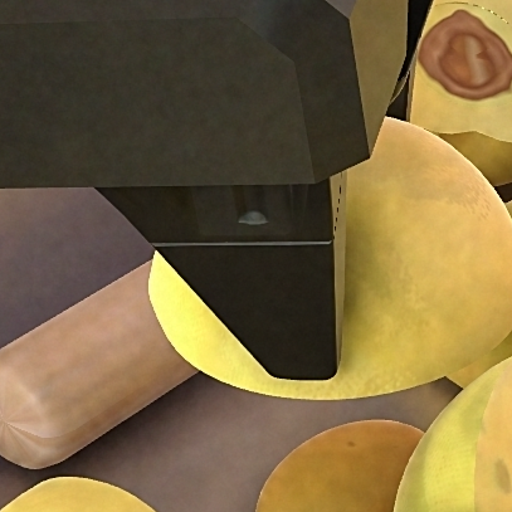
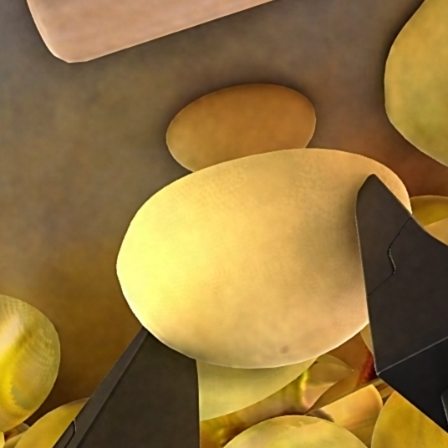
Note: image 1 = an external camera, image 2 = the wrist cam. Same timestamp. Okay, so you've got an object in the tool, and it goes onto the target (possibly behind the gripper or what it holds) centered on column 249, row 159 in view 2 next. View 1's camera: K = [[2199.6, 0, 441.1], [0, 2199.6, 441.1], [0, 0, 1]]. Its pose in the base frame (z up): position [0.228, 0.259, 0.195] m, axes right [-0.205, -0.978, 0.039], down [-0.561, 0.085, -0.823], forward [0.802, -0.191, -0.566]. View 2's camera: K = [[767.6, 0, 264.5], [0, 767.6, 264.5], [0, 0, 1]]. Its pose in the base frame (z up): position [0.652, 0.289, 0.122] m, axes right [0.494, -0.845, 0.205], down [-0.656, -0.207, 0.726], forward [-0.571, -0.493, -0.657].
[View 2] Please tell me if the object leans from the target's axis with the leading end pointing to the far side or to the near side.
Near side
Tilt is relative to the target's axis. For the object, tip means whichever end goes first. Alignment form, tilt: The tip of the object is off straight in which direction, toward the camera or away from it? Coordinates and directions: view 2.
The tip is off straight by 5.4° toward the camera.
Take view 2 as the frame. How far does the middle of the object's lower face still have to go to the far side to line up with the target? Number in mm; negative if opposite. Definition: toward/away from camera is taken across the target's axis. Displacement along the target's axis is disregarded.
2
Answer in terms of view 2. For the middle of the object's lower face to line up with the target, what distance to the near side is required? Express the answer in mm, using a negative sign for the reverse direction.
-2
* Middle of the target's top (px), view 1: (355, 443)
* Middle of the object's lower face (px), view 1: (341, 290)
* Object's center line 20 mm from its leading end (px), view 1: (351, 192)
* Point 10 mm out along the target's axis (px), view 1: (356, 397)
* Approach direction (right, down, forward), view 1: [-0.04, 0.82, 0.57]
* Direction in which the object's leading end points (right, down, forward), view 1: [-0.11, 0.78, 0.61]
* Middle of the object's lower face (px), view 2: (264, 242)
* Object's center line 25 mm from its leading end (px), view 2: (289, 331)
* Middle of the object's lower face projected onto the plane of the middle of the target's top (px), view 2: (239, 155)
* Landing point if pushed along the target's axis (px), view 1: (338, 444)
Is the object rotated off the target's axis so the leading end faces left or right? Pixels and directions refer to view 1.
Left
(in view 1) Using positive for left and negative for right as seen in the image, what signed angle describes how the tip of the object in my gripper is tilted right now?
4.1°
